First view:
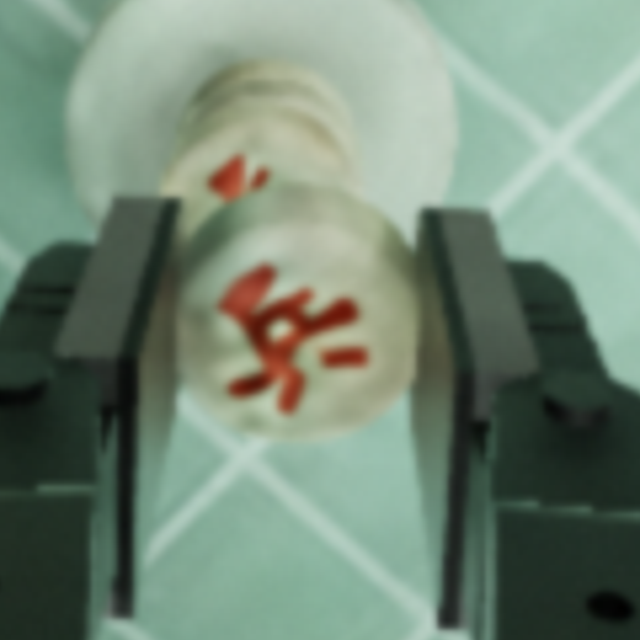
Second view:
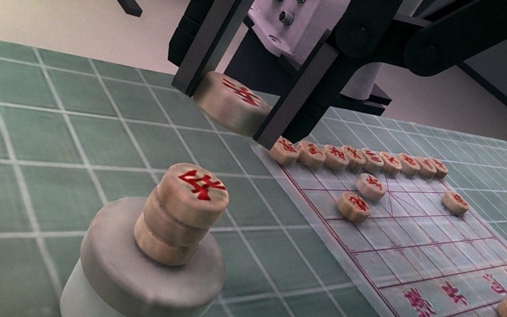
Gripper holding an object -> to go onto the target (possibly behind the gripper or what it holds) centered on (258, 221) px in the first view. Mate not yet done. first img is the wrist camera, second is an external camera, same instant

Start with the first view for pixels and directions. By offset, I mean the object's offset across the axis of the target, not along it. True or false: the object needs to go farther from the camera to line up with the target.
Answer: True
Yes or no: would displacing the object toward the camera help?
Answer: No
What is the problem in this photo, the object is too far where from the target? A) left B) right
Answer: B
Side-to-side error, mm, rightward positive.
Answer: 4.6 mm
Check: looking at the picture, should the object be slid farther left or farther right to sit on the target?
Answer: Farther left
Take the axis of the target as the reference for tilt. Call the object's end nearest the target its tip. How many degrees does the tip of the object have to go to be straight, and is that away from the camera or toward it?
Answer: 9°, away from the camera
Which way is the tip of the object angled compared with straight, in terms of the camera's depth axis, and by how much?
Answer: Toward the camera, 9°
